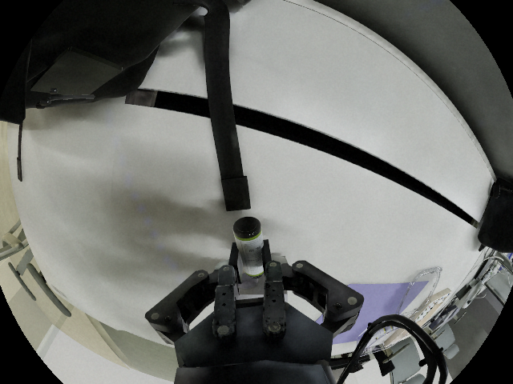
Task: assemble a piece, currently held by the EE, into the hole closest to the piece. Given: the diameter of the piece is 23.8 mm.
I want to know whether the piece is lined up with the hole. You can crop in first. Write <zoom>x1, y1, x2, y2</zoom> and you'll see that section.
<zoom>210, 210, 320, 320</zoom>
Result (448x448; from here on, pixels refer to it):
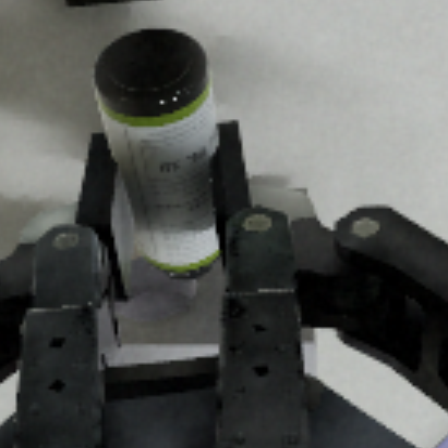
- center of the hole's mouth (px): [150, 286]
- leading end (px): [186, 255]
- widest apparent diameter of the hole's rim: 92 px
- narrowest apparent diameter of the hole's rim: 65 px
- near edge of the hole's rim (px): [156, 320]
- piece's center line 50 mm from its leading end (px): [161, 128]
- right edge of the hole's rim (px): [196, 278]
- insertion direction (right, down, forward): [0.11, 0.93, 0.36]
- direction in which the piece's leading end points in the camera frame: [0.11, 0.85, 0.52]
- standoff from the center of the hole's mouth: 9.6 mm
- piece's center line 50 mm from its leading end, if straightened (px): [162, 103]
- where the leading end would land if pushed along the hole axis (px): [190, 279]
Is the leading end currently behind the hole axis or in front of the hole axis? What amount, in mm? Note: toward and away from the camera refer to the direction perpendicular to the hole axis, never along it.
behind, 0.3 mm
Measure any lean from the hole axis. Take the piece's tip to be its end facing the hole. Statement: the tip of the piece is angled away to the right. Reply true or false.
true
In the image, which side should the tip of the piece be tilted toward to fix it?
Left
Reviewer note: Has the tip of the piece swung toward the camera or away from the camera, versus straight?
The tip has swung 9.9° away from the camera.
